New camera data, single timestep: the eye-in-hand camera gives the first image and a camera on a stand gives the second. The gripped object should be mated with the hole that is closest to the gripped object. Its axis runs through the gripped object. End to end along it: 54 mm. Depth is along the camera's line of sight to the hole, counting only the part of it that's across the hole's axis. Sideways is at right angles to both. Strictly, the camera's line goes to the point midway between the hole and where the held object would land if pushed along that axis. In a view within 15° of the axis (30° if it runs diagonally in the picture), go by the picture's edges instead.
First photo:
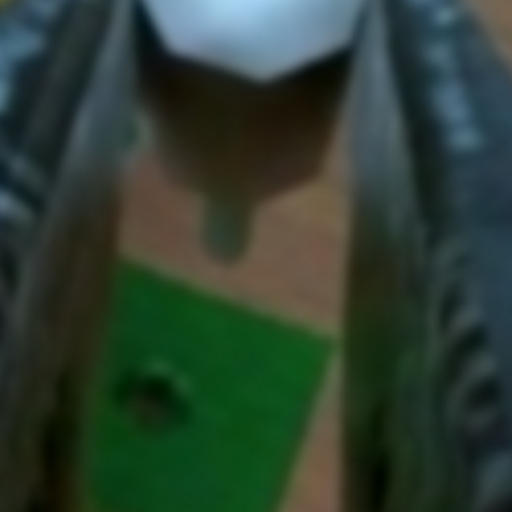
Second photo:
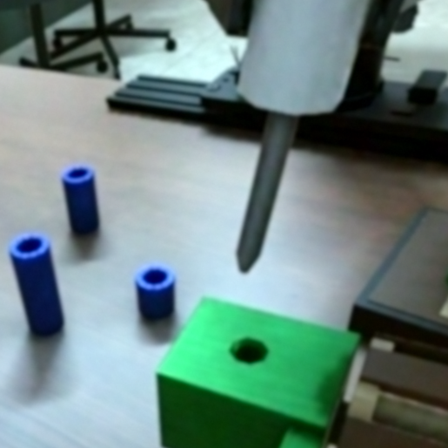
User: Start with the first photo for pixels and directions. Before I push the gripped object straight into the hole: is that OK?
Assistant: Not yet. Tilt the gripped object's upper end 6° to the right and 7° away from the viewer, pivoting on its leading end. Shift the gripped object 6 mm toward the viewer. Then guide it straight in.
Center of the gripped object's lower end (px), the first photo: (224, 257)
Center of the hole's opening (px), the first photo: (154, 396)
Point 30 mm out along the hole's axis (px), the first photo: (204, 298)
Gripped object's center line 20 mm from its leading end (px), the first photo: (232, 177)
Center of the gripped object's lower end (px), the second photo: (243, 272)
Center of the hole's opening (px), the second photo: (248, 350)
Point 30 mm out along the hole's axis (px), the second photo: (258, 237)
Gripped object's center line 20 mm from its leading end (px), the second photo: (269, 171)
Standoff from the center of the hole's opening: 26 mm
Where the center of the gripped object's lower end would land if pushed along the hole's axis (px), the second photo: (236, 369)
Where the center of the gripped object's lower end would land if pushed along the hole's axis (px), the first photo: (178, 348)
